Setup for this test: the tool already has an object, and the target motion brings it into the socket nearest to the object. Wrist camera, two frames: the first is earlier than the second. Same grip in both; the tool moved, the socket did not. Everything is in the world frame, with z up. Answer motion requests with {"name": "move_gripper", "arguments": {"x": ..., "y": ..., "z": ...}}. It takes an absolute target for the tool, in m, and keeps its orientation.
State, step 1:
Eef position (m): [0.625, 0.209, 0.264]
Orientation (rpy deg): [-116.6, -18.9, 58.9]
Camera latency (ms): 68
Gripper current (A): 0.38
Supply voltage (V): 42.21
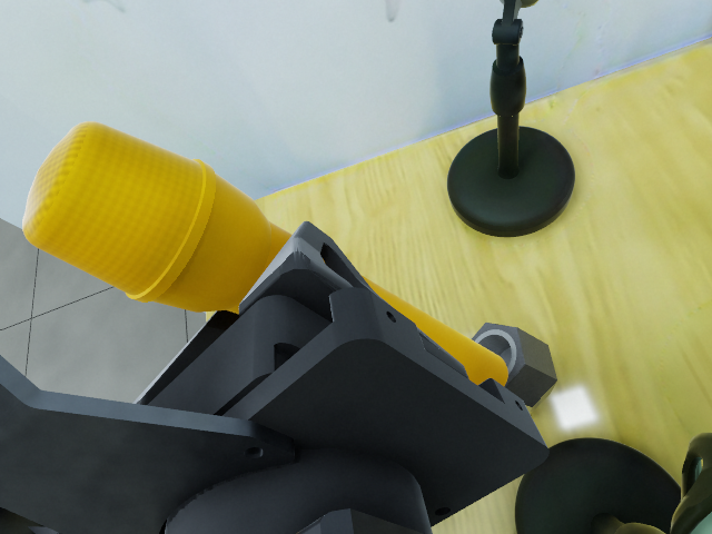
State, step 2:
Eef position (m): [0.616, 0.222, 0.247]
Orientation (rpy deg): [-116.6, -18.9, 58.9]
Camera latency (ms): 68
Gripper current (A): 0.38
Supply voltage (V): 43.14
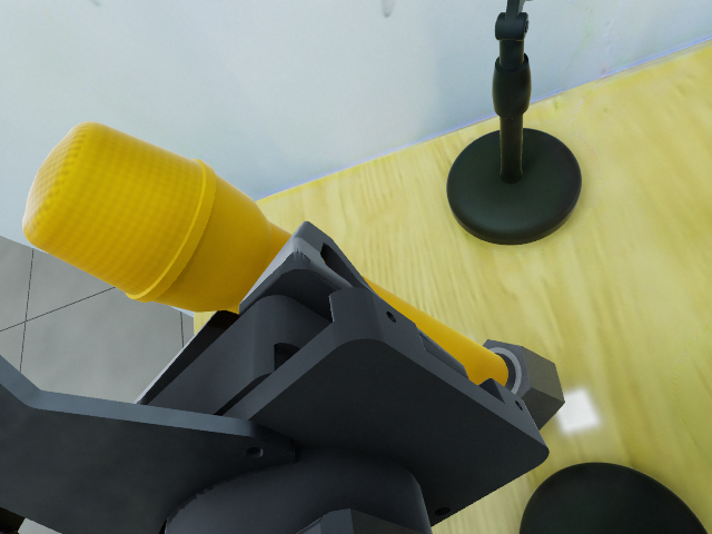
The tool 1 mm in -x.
{"name": "move_gripper", "arguments": {"x": 0.615, "y": 0.222, "z": 0.247}}

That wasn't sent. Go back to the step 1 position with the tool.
{"name": "move_gripper", "arguments": {"x": 0.625, "y": 0.209, "z": 0.264}}
